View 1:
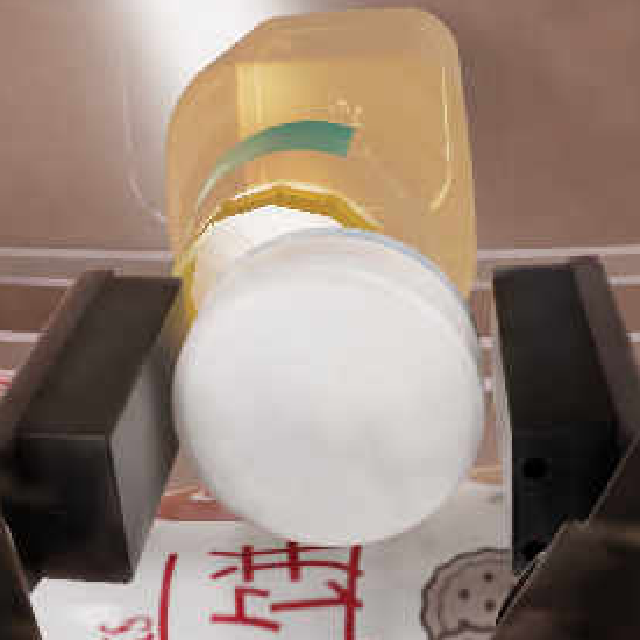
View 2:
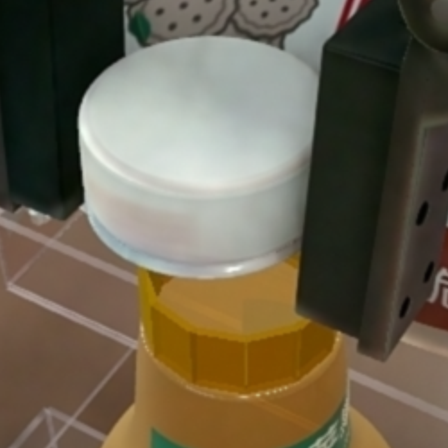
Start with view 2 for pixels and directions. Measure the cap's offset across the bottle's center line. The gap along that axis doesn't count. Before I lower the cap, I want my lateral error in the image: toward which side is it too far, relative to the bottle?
The left.
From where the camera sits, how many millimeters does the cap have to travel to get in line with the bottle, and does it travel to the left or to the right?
5.2 mm, to the right
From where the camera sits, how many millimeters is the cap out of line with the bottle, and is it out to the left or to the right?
5.2 mm, to the left
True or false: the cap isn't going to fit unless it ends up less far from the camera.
True
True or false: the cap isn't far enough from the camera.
False
